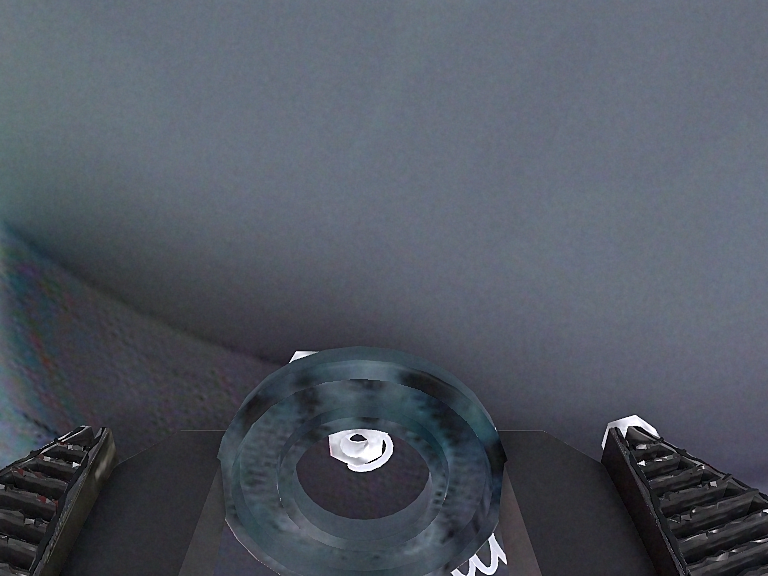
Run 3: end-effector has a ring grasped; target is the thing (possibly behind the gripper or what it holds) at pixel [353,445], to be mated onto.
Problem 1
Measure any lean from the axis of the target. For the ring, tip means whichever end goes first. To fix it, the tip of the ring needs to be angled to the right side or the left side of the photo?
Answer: It needs to be angled to the right side.
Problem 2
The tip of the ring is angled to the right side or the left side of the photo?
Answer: It is angled to the left side.
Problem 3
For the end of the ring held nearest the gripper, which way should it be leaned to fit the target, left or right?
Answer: left
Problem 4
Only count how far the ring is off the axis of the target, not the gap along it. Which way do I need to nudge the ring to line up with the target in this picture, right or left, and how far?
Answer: Left, 2.2 mm
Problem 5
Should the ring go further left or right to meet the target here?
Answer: left
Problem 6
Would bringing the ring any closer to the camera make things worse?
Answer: No
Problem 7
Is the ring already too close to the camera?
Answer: No
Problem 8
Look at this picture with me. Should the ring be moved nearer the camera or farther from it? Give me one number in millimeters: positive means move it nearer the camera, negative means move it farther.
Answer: +1.7 mm
